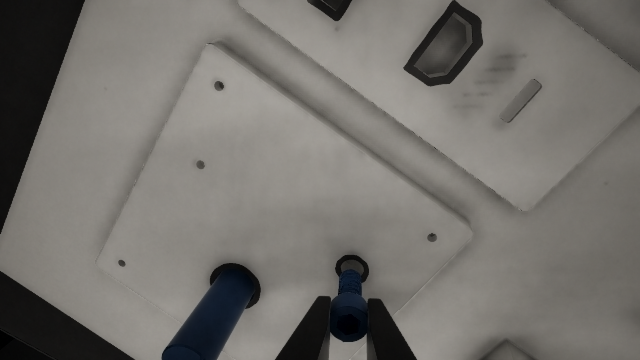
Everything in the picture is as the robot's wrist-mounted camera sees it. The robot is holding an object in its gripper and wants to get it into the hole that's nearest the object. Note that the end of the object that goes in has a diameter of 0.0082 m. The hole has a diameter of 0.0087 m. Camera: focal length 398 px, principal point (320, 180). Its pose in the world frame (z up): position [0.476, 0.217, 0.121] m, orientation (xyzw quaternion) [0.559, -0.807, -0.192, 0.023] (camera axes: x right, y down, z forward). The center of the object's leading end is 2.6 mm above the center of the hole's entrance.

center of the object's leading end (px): (350, 278)
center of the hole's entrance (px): (352, 269)
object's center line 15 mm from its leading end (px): (349, 300)
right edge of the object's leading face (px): (361, 280)
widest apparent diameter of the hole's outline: 24 px
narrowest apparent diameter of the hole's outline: 20 px
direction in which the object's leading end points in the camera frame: [0.10, -0.25, 0.96]
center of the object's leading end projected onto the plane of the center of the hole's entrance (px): (351, 274)
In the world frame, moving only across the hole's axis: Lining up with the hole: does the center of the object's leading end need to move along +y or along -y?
-y
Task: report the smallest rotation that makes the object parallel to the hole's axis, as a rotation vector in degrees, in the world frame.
[-6, -3, 0]
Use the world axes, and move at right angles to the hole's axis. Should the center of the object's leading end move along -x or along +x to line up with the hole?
+x
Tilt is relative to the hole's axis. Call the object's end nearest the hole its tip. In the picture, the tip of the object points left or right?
left
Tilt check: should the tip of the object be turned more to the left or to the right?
right
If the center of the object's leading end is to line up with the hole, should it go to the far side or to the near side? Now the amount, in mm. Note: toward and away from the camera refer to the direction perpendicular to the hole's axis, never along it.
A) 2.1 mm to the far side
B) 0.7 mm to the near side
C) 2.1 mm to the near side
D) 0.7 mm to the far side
C
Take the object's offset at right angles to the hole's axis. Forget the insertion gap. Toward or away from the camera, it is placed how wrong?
Too far away from the camera
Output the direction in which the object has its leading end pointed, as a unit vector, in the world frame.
[-0.05, 0.11, -0.99]
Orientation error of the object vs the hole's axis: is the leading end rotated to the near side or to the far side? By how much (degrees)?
5.7° to the far side
